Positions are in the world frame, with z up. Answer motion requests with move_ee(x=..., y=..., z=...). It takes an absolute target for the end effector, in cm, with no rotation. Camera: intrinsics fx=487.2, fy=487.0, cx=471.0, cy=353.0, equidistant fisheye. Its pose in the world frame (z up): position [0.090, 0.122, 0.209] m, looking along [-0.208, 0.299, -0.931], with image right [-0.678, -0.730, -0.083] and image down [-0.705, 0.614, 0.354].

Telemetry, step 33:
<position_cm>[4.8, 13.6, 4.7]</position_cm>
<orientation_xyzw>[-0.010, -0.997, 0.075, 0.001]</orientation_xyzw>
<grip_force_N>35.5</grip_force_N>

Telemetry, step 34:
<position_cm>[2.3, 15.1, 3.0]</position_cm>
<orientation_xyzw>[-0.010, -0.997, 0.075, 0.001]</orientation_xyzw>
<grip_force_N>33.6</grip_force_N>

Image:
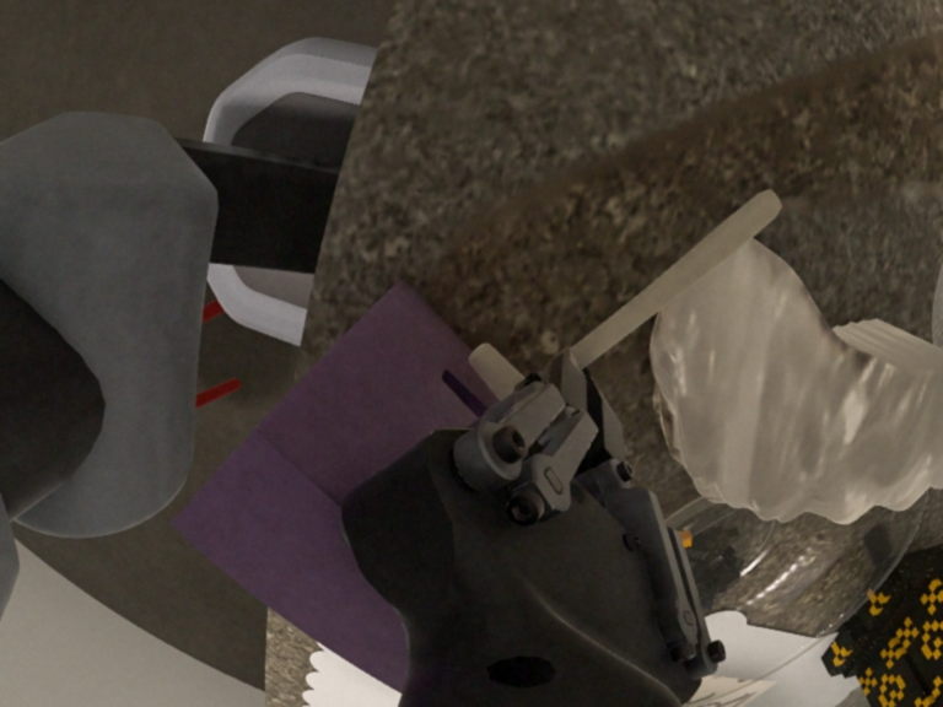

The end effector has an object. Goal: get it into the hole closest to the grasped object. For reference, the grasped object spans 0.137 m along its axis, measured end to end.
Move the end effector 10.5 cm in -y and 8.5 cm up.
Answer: move_ee(x=2.3, y=4.6, z=11.5)
